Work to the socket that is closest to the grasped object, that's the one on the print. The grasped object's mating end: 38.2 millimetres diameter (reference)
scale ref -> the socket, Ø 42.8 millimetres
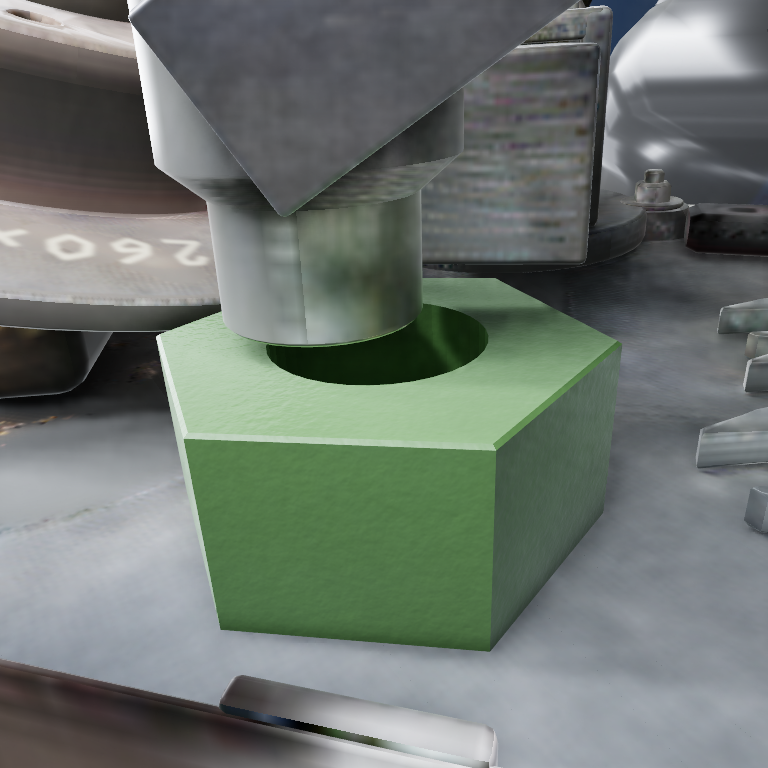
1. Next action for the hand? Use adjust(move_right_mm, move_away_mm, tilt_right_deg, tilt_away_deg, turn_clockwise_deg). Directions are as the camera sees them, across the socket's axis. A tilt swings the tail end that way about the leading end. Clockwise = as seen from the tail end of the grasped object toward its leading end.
adjust(9.9, -2.3, 0, -1, 0)
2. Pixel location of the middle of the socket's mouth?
(377,337)
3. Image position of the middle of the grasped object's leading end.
(324,312)
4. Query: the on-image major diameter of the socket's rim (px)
222 px
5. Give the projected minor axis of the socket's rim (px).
83 px
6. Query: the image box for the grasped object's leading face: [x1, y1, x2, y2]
[223, 284, 422, 349]
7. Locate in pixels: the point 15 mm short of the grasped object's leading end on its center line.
(318,235)
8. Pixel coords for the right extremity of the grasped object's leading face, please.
(422,307)
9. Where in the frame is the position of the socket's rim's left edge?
(266,344)
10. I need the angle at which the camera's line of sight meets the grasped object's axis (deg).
72 degrees
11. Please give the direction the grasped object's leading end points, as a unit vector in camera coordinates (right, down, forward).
[0.04, 0.91, 0.41]
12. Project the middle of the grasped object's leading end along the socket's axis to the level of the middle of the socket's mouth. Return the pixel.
(326,336)
